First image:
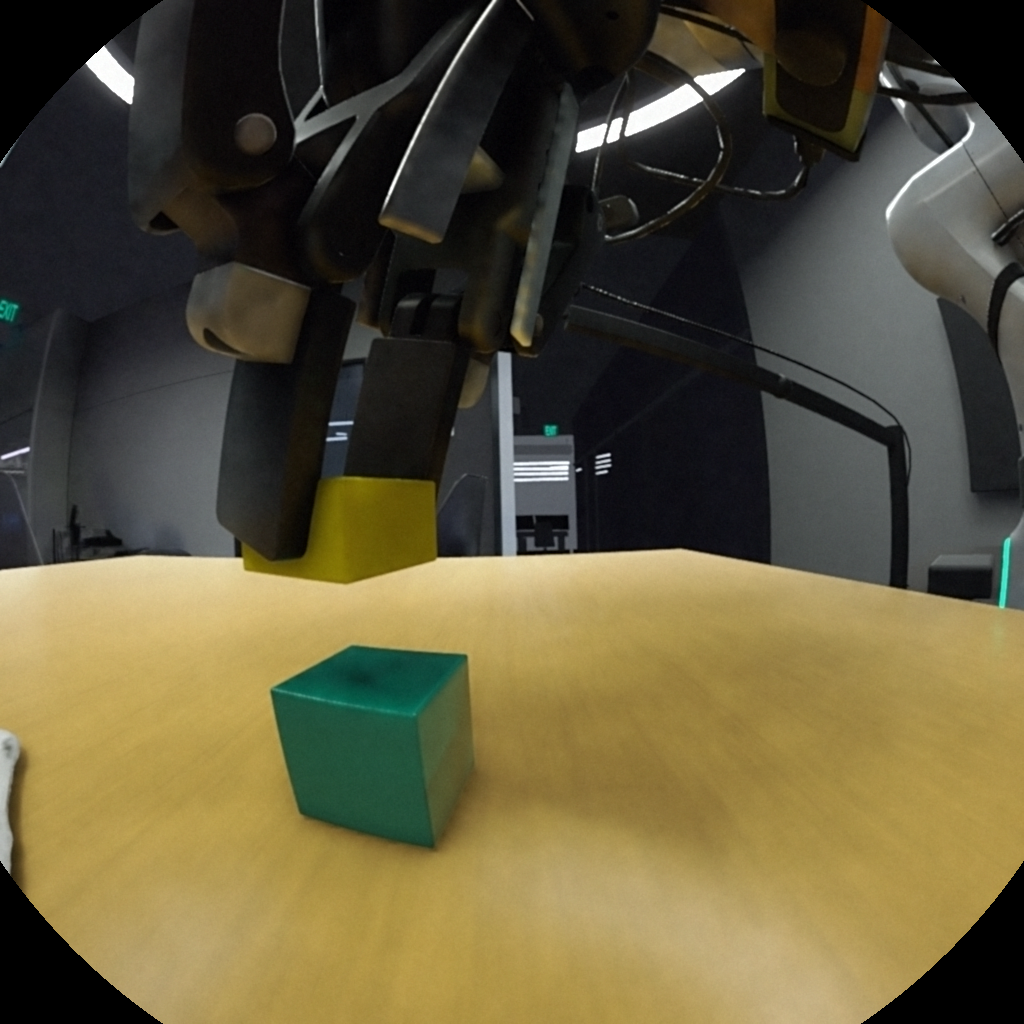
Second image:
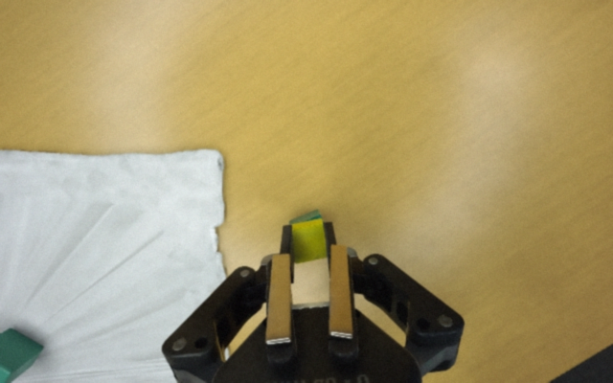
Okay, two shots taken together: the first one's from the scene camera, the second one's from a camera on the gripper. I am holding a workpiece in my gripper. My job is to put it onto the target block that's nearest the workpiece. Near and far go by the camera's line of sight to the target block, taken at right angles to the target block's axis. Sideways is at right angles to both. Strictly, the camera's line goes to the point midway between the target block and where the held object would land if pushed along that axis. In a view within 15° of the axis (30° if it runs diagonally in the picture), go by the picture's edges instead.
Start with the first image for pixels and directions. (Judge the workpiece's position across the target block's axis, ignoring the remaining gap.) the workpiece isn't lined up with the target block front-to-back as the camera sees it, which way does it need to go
forward, toward the camera

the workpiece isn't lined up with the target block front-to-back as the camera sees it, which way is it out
back, away from the camera

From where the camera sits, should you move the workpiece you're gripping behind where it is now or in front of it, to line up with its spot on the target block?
In front

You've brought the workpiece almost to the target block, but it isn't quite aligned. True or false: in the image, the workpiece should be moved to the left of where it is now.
False

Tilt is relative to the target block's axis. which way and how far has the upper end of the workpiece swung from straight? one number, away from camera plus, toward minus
-2.2°

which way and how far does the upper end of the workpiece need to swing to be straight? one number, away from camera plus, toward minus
+2.2°

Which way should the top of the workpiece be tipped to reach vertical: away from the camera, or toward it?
away
